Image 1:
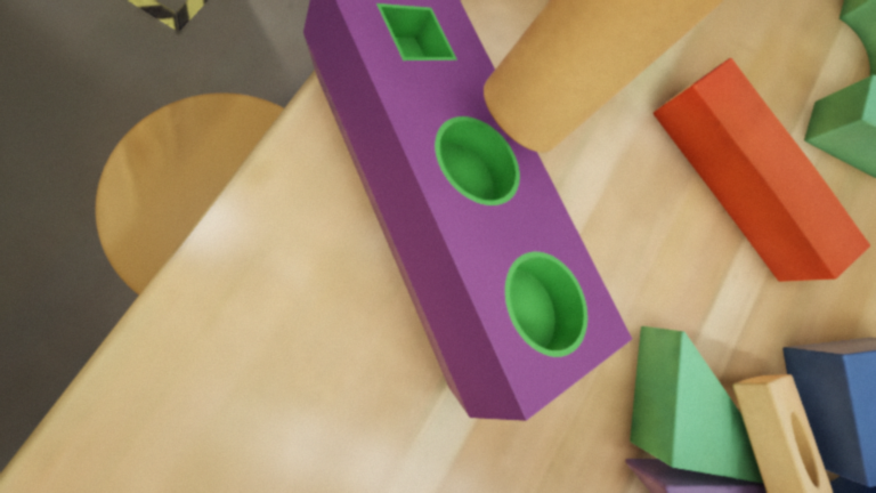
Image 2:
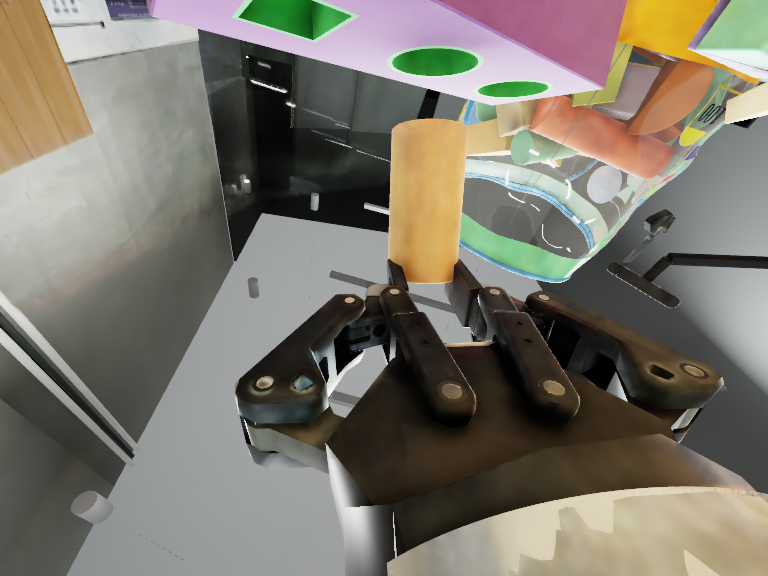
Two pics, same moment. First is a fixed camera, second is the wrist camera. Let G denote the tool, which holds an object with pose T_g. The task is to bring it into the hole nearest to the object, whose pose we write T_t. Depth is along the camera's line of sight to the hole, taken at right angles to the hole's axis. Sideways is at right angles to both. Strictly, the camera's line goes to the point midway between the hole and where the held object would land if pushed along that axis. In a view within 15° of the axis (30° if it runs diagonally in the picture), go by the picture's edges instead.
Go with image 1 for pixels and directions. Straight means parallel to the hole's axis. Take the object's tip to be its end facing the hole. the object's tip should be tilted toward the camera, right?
no
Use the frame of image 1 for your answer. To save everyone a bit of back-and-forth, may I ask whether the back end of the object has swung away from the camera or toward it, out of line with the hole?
Away
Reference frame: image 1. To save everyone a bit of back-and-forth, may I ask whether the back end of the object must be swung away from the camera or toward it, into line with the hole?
Toward
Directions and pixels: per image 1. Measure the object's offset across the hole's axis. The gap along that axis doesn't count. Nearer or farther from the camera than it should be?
farther
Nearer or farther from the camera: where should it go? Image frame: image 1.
nearer
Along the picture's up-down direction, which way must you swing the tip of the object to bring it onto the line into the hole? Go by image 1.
Upward
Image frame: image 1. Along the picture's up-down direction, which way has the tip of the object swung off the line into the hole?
Downward
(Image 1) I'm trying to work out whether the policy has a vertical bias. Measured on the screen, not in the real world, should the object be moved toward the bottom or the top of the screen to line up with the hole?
Bottom
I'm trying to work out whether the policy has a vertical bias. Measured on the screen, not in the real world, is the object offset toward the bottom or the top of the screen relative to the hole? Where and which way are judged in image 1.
Top
